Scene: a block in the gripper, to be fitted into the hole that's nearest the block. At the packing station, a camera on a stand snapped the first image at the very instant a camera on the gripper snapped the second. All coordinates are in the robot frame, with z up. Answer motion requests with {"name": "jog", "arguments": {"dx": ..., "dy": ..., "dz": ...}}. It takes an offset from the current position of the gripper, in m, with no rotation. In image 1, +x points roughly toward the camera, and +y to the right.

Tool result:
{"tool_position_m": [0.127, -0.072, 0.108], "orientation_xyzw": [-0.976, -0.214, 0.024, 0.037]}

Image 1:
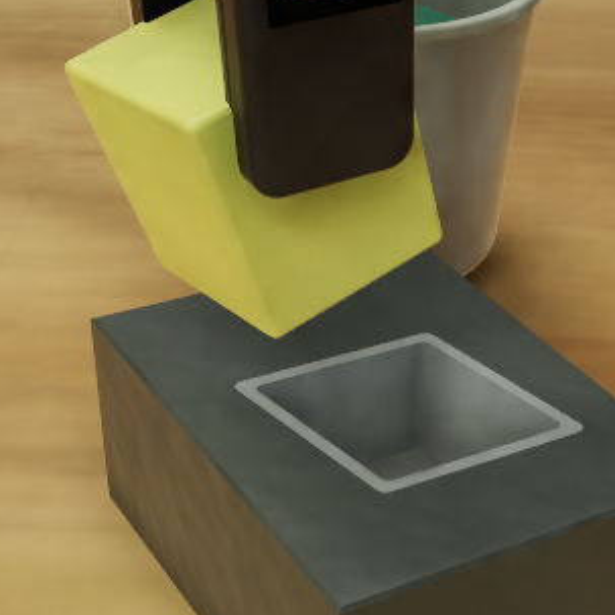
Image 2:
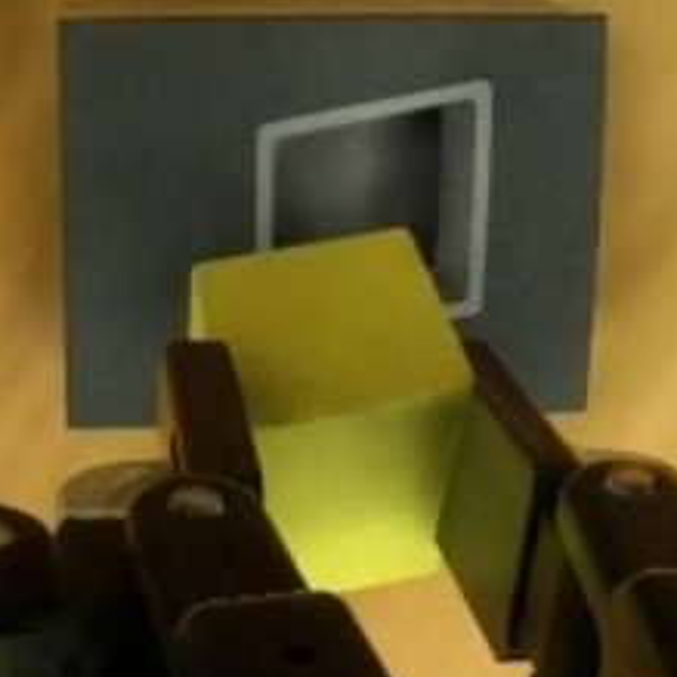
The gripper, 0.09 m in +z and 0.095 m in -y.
{"name": "jog", "arguments": {"dx": 0.000, "dy": -0.095, "dz": 0.090}}
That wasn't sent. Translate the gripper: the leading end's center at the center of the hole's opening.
{"name": "jog", "arguments": {"dx": 0.008, "dy": 0.015, "dz": -0.020}}
